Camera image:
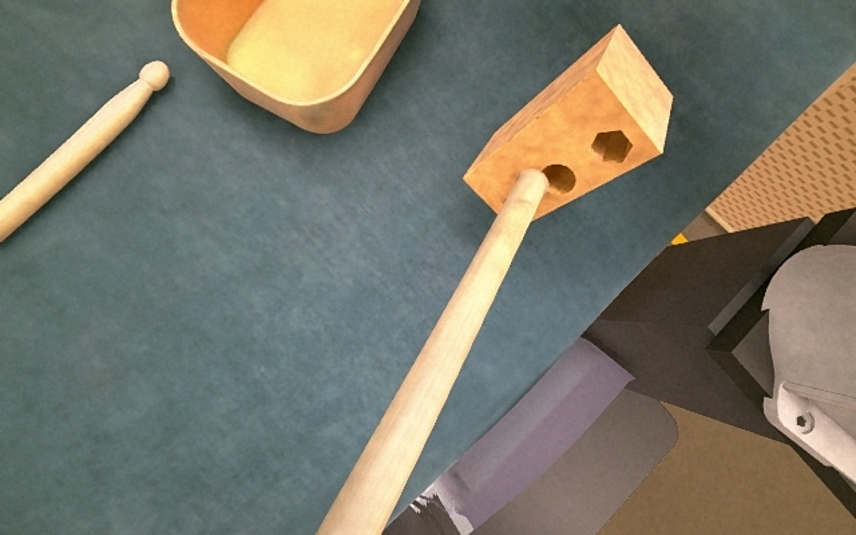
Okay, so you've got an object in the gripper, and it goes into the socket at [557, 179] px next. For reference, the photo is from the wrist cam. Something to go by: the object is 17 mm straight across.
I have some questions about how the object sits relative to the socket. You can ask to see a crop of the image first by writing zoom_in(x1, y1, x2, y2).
zoom_in(450, 140, 590, 280)
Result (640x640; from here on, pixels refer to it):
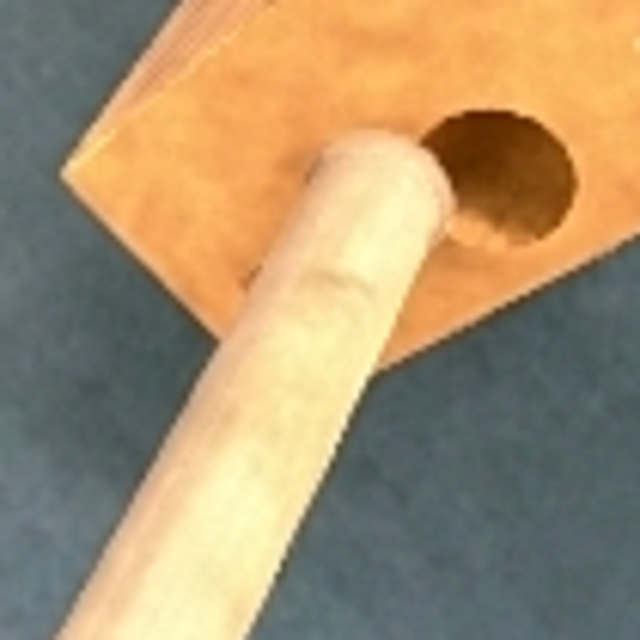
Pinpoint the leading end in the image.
(376, 197)
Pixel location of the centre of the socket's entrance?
(491, 181)
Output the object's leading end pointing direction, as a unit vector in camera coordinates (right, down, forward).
[0.46, -0.70, 0.55]
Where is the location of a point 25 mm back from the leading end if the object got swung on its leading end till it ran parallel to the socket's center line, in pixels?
(305, 335)
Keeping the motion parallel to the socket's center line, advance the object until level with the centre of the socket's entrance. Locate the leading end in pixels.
(381, 188)
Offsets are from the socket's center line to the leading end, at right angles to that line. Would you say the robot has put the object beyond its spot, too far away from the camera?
Yes
